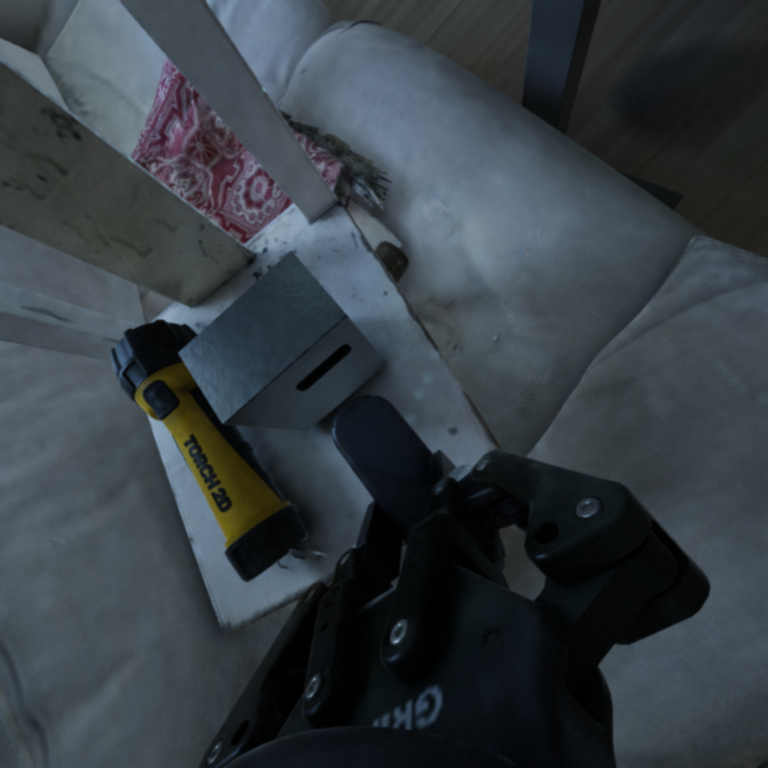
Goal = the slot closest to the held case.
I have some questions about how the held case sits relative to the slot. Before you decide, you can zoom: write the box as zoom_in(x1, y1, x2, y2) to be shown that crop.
zoom_in(250, 310, 490, 550)
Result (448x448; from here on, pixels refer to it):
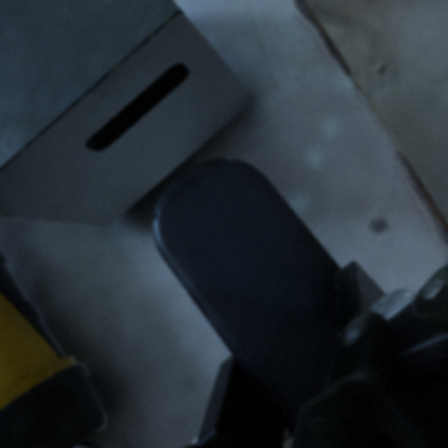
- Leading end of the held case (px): x=183, y=177
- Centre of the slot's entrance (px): x=138, y=108
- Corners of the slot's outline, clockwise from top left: x=80, y=146, x=178, y=60, x=192, y=73, x=101, y=153
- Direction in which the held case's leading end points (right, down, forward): [-0.61, -0.74, 0.26]
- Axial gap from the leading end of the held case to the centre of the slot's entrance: 25.0 mm
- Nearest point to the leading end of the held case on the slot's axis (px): x=186, y=169
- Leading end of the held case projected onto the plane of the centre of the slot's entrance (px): x=136, y=116
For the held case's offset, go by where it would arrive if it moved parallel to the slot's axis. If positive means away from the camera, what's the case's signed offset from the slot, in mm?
+3.8 mm
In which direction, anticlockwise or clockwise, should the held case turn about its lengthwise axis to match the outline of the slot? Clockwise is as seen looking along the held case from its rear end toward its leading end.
Anticlockwise
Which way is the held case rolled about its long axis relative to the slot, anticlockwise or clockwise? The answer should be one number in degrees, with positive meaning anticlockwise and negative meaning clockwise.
-9
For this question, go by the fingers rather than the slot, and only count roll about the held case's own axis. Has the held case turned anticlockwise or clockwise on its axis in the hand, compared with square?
Clockwise
